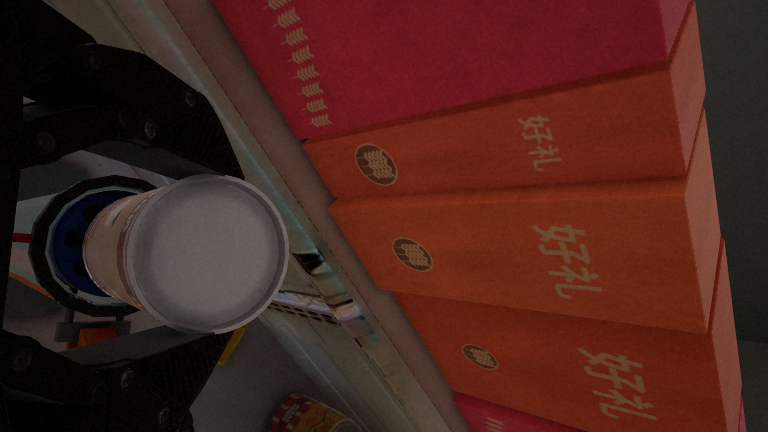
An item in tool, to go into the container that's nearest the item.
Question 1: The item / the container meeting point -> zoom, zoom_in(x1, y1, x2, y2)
zoom_in(0, 22, 410, 432)
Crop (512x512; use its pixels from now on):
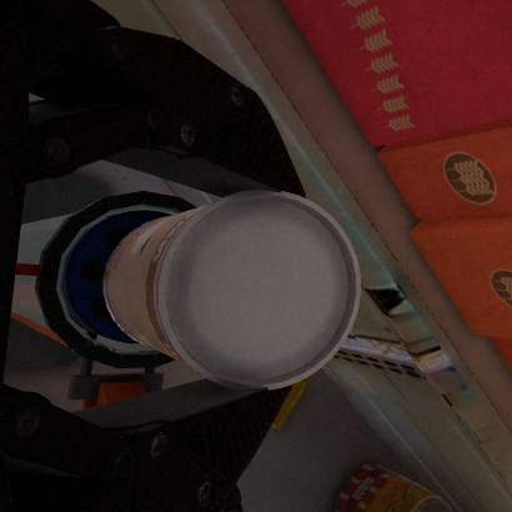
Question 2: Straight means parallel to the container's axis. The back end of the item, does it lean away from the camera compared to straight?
No
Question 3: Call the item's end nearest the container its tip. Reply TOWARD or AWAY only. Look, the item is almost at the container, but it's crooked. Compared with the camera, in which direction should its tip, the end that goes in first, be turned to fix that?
TOWARD
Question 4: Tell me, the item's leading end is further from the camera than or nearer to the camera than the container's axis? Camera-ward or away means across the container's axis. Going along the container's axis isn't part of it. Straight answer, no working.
further
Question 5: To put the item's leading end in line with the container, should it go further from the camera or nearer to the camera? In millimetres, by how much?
nearer, 12.0 mm
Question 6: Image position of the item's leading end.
(183, 282)
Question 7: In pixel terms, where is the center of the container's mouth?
(149, 279)
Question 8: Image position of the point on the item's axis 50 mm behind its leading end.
(217, 285)
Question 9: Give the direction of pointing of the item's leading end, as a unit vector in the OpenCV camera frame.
[-0.66, 0.04, 0.75]
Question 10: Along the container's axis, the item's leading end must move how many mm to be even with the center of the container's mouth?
6.6 mm
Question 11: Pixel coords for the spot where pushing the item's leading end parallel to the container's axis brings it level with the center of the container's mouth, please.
(178, 282)
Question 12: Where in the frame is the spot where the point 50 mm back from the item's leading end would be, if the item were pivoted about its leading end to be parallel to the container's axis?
(230, 287)
